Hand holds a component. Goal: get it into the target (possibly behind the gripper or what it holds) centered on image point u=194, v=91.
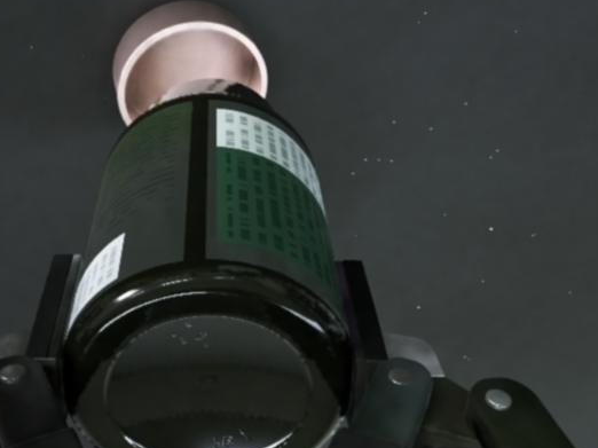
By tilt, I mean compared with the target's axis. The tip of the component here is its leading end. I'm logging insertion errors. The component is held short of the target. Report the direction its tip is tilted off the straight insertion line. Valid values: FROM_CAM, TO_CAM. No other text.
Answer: FROM_CAM

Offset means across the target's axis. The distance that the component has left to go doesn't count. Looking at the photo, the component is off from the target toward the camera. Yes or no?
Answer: No

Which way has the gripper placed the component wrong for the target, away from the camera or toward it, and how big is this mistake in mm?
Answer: Away from the camera, 3.6 mm.

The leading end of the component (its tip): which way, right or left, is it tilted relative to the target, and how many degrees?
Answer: Right, 10°

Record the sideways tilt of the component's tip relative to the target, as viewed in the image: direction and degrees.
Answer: Right, 10°

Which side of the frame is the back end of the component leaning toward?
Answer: Left
